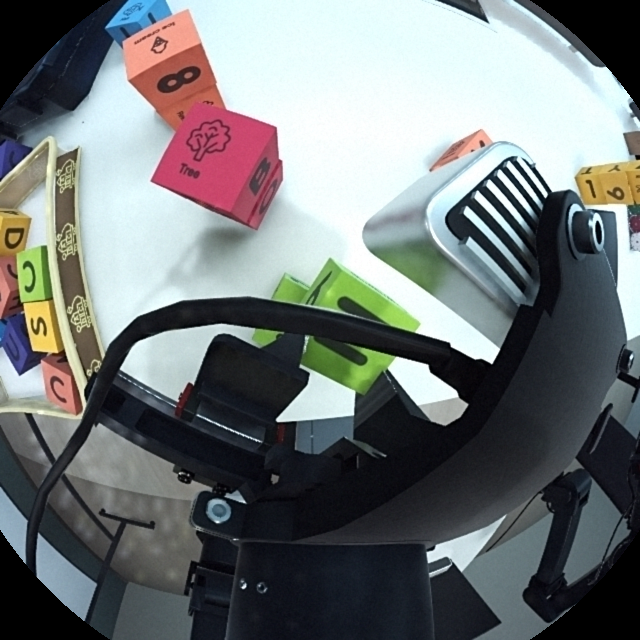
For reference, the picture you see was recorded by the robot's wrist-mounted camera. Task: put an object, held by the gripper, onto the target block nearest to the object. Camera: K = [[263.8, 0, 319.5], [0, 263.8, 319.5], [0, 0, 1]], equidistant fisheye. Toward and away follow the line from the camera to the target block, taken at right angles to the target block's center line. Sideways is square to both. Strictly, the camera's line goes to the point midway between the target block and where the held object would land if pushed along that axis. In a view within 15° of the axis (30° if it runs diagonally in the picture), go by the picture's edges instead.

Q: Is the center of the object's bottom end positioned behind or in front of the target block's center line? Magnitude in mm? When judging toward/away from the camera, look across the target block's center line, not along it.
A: in front, 0.6 mm

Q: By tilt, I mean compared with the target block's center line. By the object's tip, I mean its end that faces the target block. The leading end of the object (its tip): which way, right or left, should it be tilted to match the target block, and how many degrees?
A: Left, 5°

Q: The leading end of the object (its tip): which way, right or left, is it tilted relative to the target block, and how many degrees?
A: Right, 5°
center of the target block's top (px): (299,326)
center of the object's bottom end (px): (340,308)
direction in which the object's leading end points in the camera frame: [-0.08, -0.35, 0.94]
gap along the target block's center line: 9.0 mm
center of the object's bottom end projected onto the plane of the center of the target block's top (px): (337,306)
